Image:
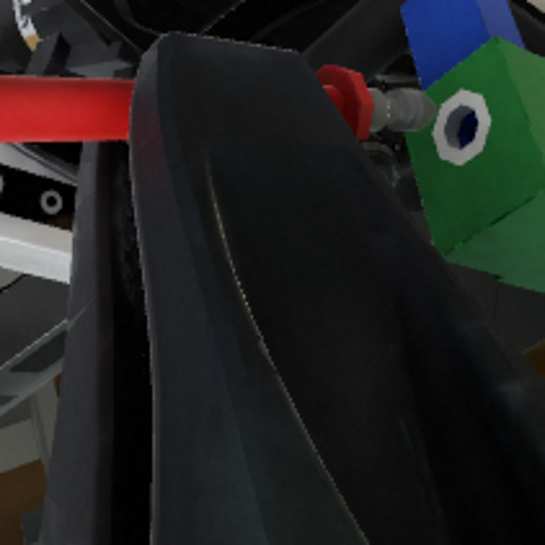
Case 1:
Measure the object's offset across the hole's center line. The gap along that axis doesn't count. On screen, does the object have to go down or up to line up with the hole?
Down
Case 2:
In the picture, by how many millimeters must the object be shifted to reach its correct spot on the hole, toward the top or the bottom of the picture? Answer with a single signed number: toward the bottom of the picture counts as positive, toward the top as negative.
+0.6 mm
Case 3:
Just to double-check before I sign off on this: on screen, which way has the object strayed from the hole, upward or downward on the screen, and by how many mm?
Upward, 0.6 mm
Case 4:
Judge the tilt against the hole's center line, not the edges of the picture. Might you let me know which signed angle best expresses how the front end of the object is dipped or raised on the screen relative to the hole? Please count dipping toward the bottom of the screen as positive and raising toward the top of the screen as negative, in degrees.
-13°
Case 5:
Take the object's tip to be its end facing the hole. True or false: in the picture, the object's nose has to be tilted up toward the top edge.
False
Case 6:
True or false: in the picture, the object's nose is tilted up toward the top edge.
True
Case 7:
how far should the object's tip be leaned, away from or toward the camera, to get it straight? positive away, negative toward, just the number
-11°
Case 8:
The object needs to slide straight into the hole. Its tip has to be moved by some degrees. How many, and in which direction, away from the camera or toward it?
11 degrees, toward the camera.
